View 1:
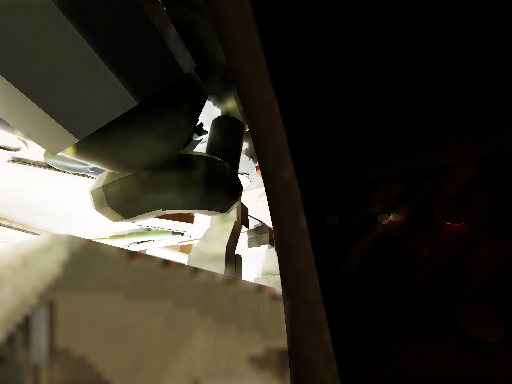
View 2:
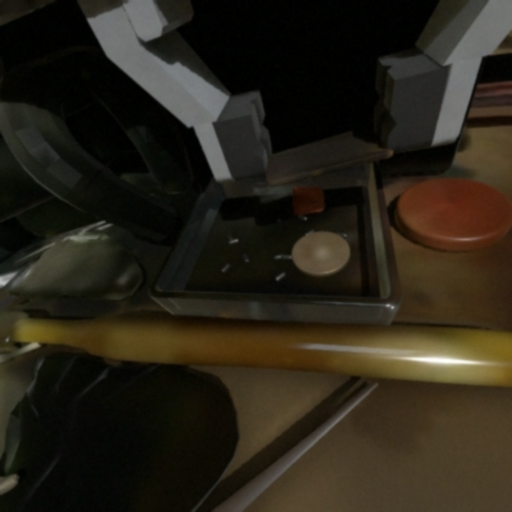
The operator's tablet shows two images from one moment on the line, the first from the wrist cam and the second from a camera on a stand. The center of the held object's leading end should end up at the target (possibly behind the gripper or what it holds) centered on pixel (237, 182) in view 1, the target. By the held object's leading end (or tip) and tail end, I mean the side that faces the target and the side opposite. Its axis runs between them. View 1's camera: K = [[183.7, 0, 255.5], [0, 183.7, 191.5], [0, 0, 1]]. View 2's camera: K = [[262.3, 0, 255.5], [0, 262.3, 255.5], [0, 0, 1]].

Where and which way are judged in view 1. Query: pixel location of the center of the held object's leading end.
[242, 218]
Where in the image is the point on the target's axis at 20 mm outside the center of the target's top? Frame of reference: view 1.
[236, 203]
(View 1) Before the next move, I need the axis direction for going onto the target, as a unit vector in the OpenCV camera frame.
[-0.03, -0.83, 0.56]
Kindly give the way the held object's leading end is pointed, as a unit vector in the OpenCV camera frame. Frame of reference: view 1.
[-0.06, -0.82, 0.57]
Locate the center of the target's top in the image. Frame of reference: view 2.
[319, 250]
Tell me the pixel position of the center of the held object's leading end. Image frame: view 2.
[321, 160]
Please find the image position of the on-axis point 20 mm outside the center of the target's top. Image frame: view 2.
[314, 205]
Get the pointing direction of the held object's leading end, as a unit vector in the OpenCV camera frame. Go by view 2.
[0.25, 0.67, 0.69]
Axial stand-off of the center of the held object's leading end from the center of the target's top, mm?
32 mm
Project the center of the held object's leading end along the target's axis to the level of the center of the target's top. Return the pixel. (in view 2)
[327, 242]
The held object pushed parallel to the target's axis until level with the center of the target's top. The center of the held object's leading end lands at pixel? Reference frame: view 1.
[242, 182]
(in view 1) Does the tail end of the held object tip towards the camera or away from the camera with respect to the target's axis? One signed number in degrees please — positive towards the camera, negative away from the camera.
1
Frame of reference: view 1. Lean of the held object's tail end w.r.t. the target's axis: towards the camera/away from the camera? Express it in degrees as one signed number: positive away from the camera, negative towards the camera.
-1
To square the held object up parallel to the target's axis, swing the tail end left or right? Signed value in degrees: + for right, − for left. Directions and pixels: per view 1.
-1
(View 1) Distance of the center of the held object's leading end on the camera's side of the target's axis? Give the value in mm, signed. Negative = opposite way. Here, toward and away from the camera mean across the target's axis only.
-1
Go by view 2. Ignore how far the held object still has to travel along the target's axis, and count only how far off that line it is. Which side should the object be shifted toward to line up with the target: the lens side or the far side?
the lens side
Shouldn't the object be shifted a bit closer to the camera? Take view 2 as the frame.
Yes
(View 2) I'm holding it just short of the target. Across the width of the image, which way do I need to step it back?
To the left.
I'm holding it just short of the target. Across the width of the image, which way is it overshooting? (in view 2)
To the right.
